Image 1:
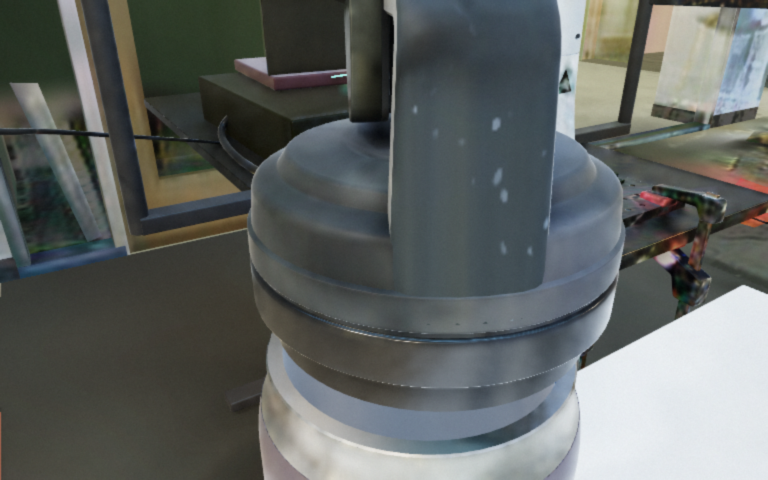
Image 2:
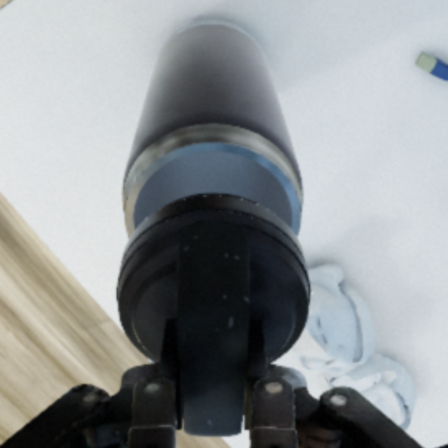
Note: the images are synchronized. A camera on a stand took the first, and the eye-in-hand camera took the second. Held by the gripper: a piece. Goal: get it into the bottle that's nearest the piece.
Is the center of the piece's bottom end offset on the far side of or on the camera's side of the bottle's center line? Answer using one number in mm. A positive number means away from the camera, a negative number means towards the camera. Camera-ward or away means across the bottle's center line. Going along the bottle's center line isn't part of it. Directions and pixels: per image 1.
-9.6

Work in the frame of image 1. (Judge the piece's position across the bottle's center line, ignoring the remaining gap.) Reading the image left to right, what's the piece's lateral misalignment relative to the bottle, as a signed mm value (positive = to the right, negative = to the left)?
+1.9 mm
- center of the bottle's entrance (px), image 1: (419, 339)
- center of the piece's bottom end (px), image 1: (428, 306)
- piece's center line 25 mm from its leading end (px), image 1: (431, 205)
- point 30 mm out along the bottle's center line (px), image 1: (422, 234)
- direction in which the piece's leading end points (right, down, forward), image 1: [0.00, 0.91, 0.42]
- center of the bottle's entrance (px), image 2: (212, 222)
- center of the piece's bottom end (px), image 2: (213, 262)
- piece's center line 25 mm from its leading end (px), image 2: (213, 302)
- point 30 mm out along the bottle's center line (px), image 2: (213, 264)
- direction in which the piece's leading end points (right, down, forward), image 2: [0.05, -0.65, 0.75]
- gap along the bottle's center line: 16.1 mm
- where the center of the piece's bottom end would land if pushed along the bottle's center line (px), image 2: (213, 240)
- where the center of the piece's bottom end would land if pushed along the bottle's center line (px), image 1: (425, 363)

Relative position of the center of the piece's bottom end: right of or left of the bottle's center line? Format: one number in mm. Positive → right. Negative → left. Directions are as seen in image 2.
0.2
